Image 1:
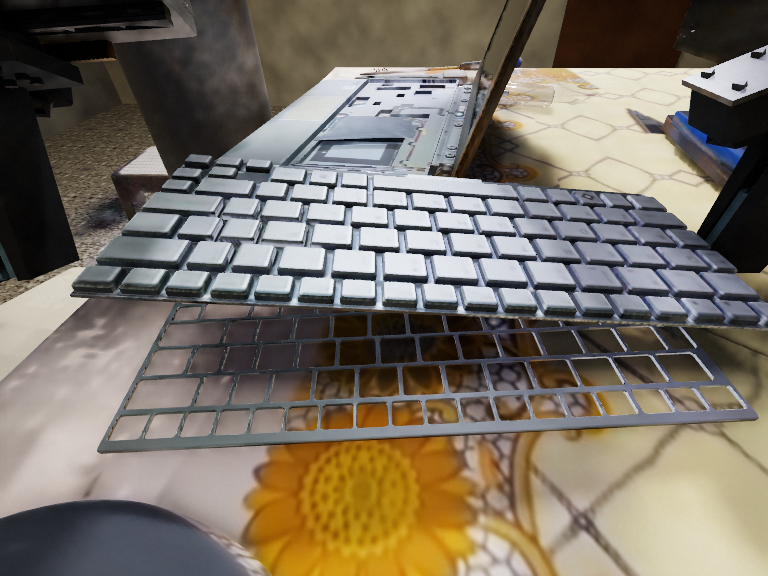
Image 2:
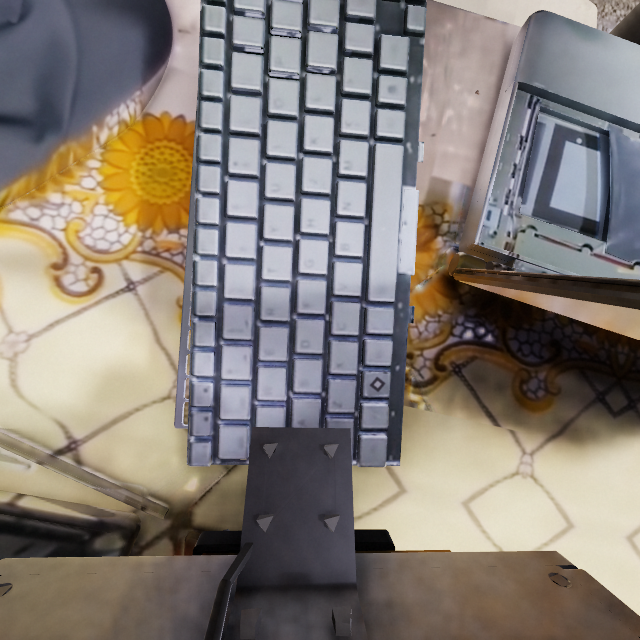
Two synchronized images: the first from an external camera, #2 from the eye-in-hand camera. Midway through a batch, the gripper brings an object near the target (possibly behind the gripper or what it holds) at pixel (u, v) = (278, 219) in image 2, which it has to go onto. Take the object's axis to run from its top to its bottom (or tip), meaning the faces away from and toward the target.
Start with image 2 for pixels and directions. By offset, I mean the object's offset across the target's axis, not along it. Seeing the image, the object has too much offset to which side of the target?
The right

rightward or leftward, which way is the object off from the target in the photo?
rightward

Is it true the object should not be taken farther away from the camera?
No

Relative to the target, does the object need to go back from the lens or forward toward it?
Back from the lens, 13.5 mm.

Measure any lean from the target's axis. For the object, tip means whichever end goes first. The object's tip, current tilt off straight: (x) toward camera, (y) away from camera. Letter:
y
